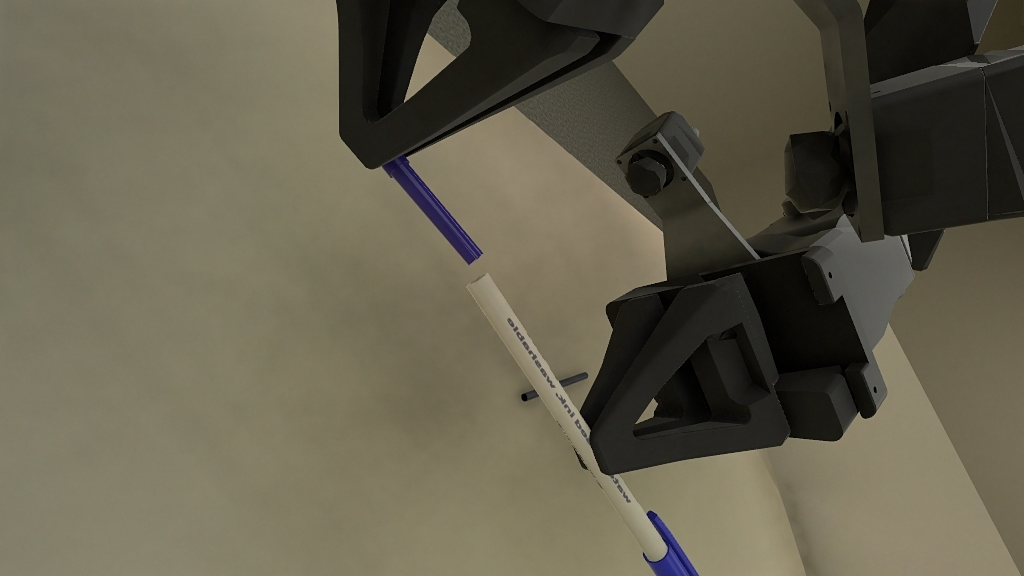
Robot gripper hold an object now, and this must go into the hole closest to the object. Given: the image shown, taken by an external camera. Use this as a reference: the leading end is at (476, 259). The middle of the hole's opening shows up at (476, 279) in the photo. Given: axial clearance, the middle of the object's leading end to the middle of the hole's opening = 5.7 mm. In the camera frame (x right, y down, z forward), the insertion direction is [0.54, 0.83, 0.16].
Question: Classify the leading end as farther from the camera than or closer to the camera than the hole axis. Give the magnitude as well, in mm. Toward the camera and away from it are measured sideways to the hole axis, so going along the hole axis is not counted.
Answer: Hard to tell from this view: somewhere between 4.0 mm closer and 10.0 mm farther. A closer look or another angle would help.
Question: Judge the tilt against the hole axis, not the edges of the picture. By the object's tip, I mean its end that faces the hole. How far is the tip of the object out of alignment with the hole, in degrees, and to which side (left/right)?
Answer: 7.0 degrees, right
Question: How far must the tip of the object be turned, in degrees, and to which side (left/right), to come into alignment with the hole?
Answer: 7.0 degrees, left
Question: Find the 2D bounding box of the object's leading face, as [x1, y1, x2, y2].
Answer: [468, 253, 483, 265]
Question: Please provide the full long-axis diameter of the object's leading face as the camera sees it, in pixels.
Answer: 19 px
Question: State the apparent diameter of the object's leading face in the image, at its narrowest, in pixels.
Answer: 1 px
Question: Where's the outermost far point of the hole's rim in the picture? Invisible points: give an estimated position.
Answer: (476, 278)
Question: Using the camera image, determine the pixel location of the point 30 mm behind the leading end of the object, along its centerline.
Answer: (413, 185)
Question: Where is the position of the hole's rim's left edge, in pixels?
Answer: (467, 285)
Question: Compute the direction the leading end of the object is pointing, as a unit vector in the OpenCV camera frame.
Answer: [0.65, 0.76, 0.05]
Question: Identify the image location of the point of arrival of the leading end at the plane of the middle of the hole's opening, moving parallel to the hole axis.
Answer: (486, 274)
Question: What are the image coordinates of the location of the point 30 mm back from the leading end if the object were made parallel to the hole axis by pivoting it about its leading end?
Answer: (421, 176)
